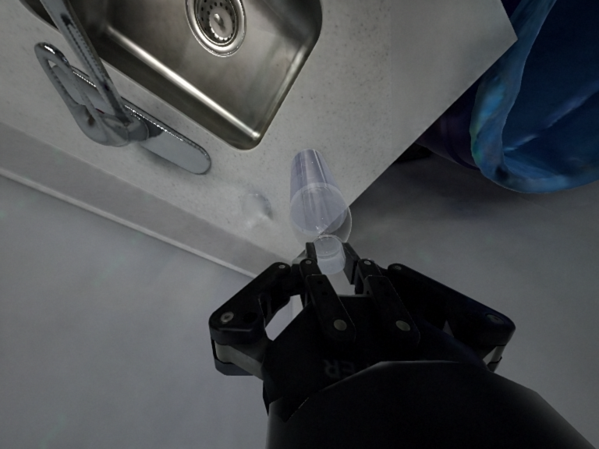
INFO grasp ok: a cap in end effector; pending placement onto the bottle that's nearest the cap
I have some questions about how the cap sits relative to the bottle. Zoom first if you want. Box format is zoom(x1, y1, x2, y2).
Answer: zoom(280, 190, 380, 290)
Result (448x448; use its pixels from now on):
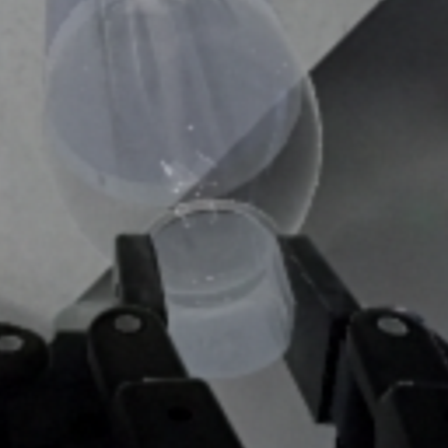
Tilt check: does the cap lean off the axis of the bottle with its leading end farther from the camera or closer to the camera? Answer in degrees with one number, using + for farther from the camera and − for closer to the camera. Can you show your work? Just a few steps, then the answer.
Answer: If it were straight, the cap would be seen about 44° from end-on
It's seen about 45° from end-on
Its back end leans 45 - 44 = 1° farther from the camera, so its leading end points closer to the camera
Answer: -1
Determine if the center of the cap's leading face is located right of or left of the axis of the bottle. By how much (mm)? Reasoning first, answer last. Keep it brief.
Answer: Leading end at [209, 266], bottle at [208, 266]
Gap along the axis ≈ 1.9 mm
Pushed straight on, it lands at [208, 260]
Its miss has a component of 1.4 px right
Scale that way ≈ 4.76 px/mm
Offset = 1.4 / 4.76 = 0.3 mm
Answer: 0.3 mm right
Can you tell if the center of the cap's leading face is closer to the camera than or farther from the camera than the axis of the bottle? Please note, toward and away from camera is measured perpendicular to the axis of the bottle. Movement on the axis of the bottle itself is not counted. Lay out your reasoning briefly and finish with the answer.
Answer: Leading end at [209, 266], bottle at [208, 266]
Gap along the axis ≈ 1.9 mm
Pushed straight on, it lands at [208, 260]
Its miss has a component of 5.9 px closer to the camera
Scale that way ≈ 3.47 px/mm
Offset = 5.9 / 3.47 = 1.7 mm
Answer: closer
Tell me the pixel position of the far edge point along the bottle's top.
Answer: [220, 319]
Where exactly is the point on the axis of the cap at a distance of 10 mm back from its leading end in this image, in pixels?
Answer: [216, 301]
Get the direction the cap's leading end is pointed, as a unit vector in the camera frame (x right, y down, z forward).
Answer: [-0.01, -0.59, 0.81]
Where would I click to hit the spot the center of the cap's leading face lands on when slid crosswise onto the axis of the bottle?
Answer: [209, 272]
